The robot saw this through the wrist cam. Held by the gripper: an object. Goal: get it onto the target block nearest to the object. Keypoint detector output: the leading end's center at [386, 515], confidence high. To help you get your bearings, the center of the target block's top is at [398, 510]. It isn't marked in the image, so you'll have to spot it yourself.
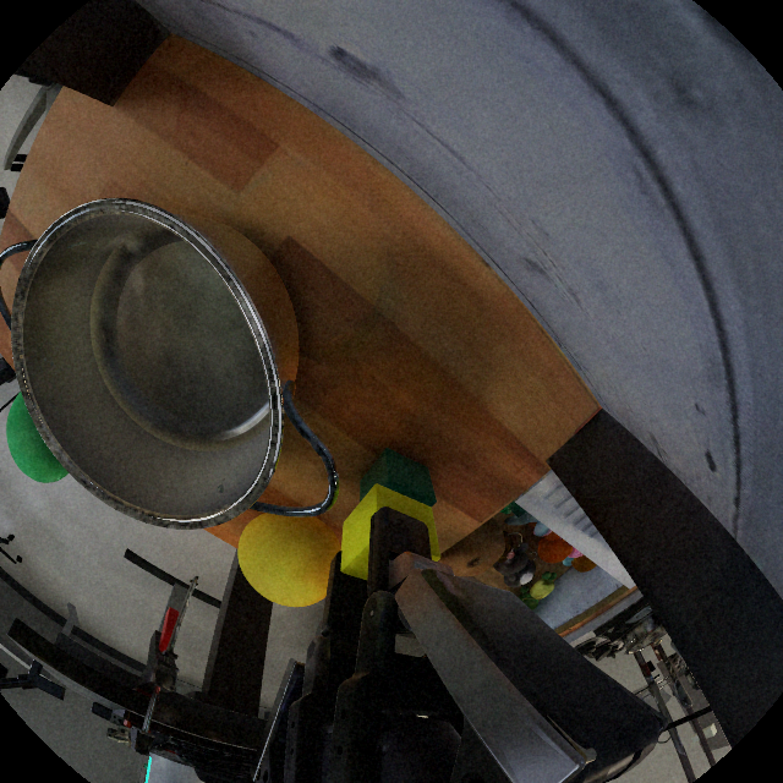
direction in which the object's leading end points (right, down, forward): [-0.04, -0.43, 0.90]
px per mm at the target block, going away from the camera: 1.3
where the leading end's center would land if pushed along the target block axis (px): [385, 491]
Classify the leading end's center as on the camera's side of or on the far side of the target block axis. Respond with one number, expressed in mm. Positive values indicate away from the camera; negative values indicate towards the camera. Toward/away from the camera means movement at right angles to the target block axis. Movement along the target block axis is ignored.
-14
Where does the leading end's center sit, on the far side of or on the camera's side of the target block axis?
camera's side
